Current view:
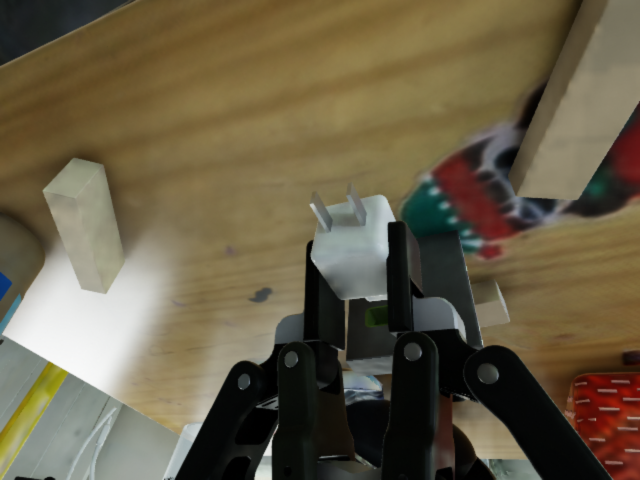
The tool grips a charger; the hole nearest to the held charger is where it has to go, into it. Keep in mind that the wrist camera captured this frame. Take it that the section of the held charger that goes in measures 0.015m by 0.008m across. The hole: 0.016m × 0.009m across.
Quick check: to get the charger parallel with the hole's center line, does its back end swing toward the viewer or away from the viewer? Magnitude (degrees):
0 degrees

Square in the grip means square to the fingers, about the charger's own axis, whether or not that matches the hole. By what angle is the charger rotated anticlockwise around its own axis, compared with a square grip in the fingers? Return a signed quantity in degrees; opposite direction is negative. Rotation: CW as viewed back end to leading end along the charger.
0

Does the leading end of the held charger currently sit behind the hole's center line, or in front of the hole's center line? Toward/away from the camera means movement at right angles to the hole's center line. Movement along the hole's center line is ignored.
In front

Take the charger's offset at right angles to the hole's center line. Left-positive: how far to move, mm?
4 mm

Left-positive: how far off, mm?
-4 mm

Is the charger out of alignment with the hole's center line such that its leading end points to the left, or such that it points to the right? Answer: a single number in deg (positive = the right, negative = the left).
1

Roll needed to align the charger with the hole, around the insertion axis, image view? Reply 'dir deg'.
ccw 4

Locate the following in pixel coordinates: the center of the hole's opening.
[384, 315]

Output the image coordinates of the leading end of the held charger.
[384, 293]

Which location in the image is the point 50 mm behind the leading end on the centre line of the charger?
[338, 208]

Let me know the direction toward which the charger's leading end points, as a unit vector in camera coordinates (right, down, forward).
[0.41, 0.65, 0.64]

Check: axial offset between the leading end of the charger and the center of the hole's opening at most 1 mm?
No

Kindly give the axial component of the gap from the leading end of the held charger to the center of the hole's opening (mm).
17 mm

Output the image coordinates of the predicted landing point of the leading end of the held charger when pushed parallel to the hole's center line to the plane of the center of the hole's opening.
[395, 315]
